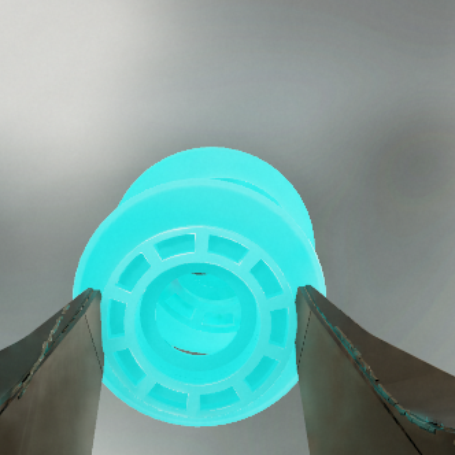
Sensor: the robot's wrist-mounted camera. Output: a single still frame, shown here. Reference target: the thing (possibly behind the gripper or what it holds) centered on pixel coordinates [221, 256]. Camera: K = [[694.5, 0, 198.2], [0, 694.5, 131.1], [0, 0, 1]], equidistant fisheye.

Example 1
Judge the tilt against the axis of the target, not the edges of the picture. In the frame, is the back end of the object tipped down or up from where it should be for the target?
down
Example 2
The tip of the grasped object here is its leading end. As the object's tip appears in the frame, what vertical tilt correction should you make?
Tip tilted down
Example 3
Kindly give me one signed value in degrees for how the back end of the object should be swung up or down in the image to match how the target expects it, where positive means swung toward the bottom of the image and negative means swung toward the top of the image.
-2°
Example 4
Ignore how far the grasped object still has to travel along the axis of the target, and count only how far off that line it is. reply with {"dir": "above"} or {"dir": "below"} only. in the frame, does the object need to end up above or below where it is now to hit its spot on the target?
{"dir": "above"}
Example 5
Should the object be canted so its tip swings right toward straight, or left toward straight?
Left
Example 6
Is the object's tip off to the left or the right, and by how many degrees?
The right, 5°
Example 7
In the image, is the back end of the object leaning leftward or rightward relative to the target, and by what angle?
Leftward, 5°
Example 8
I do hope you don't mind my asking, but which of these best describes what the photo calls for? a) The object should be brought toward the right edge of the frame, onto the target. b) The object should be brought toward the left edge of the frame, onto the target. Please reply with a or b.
a
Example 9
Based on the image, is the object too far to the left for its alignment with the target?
Yes
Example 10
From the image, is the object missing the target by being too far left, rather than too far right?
Yes
